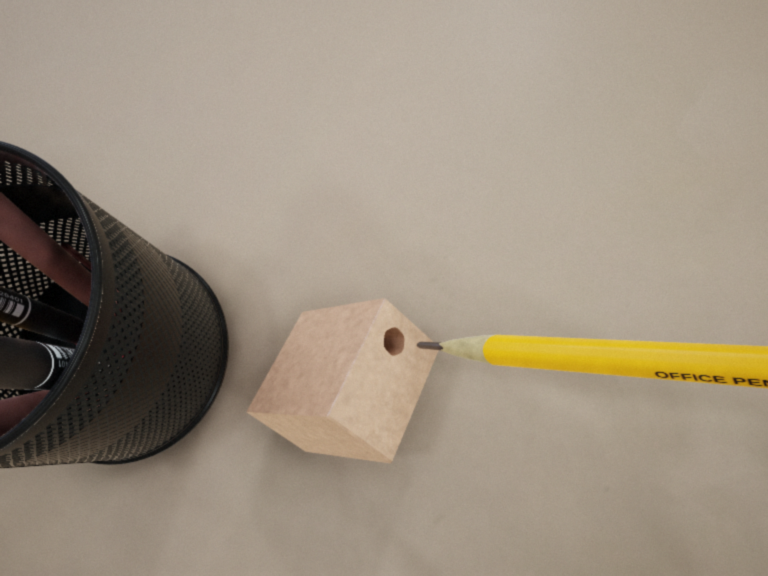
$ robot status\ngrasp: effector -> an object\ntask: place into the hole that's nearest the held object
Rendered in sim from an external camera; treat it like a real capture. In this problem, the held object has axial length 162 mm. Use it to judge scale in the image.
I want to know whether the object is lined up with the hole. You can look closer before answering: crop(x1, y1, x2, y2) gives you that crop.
crop(350, 260, 510, 420)
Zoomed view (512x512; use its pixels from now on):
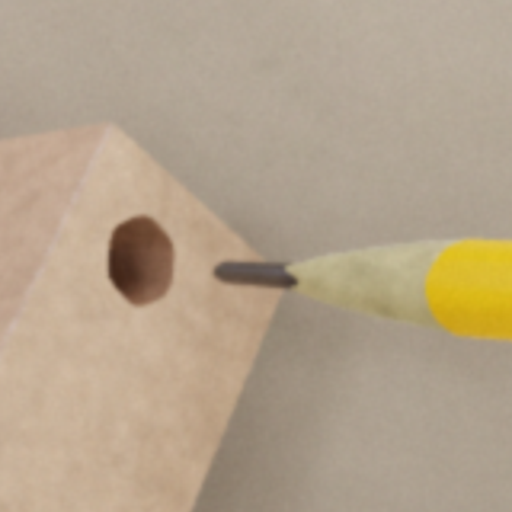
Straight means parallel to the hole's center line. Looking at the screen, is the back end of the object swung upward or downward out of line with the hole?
downward
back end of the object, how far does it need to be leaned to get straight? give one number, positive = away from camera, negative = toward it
-1.9°
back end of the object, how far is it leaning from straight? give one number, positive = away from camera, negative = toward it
+1.9°
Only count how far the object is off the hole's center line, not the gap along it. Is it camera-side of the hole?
No.
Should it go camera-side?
Yes.
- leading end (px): (216, 271)
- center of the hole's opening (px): (141, 260)
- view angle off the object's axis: 46.0°
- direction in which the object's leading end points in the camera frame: [-0.68, 0.02, 0.73]
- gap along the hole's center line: 9 mm
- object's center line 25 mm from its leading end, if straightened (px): (441, 254)
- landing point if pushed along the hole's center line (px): (150, 276)
